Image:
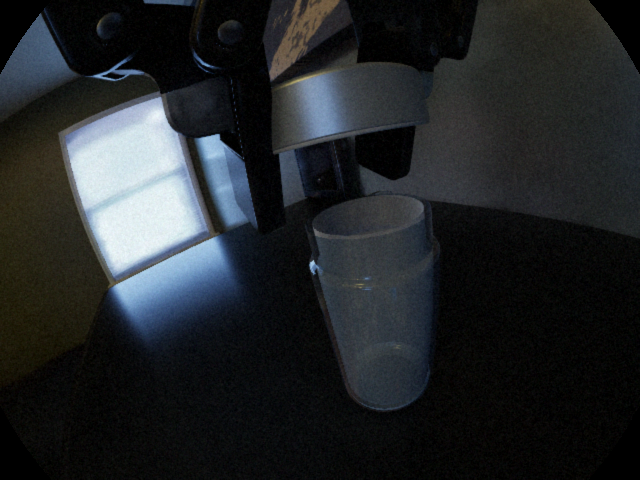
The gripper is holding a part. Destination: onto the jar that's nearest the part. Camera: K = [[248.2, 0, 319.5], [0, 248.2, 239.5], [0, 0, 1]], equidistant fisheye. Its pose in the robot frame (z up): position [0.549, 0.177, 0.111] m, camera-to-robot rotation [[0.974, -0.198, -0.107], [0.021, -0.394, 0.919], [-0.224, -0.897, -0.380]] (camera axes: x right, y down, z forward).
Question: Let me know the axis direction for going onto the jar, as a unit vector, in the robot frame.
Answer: [0.00, 0.00, -1.00]
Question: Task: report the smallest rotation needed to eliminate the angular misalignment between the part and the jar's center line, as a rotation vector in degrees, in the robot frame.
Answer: [0, 1, 0]
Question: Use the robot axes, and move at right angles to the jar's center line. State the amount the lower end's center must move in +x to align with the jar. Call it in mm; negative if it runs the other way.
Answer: +3.0
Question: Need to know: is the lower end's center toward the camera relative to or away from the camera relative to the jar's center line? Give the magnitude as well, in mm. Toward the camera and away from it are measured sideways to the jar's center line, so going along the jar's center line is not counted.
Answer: toward, 7.3 mm
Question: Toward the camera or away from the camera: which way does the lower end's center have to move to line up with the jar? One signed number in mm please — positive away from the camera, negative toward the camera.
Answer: +7.3
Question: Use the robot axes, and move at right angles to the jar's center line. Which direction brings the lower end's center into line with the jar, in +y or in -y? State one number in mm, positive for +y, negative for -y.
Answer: +7.0
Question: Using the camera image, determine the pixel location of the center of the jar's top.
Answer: x=372, y=244
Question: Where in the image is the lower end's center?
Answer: x=343, y=136
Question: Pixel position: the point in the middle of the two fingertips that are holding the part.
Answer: x=329, y=194
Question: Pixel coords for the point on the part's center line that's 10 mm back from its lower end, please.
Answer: x=335, y=100
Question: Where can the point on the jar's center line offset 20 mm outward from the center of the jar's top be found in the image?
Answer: x=362, y=184
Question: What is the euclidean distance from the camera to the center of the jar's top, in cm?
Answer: 8.1 cm
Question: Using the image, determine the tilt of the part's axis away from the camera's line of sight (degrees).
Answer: 90°
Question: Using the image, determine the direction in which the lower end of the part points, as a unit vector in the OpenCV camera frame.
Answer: [0.23, 0.89, 0.38]
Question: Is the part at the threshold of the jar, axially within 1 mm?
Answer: no
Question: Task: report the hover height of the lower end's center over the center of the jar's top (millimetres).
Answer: 34.8 mm
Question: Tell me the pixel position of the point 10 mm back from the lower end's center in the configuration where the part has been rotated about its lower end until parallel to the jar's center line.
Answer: x=335, y=99
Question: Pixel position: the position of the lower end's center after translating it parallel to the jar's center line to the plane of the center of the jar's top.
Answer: x=366, y=256
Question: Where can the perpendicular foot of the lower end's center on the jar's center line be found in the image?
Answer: x=352, y=135
